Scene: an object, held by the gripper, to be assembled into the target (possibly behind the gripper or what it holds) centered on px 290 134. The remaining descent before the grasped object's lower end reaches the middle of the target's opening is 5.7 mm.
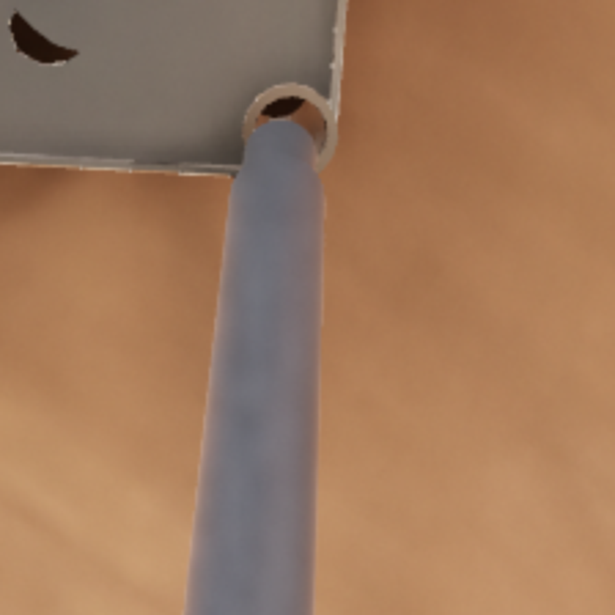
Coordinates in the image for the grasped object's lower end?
(280, 154)
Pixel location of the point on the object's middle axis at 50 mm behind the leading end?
(271, 288)
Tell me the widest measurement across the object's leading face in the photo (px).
72 px
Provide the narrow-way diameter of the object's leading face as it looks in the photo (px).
68 px
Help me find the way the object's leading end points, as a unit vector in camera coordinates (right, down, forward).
[0.05, -0.62, 0.79]
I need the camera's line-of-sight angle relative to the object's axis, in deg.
23 deg
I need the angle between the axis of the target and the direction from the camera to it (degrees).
10 deg
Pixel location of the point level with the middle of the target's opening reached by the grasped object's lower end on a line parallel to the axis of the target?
(279, 148)
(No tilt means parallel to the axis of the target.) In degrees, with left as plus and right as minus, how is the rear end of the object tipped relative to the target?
+4°
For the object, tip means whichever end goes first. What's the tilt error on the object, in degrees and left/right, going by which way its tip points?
4° right
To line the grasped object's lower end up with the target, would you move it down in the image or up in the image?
Up
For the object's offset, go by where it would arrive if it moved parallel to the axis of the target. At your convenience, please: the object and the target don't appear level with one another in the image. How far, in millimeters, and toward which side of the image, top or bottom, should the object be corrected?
Toward the top, 2 mm
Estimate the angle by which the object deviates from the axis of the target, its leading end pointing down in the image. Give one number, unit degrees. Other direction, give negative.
-13
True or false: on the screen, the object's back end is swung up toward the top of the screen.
False
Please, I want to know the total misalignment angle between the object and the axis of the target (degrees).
14 deg
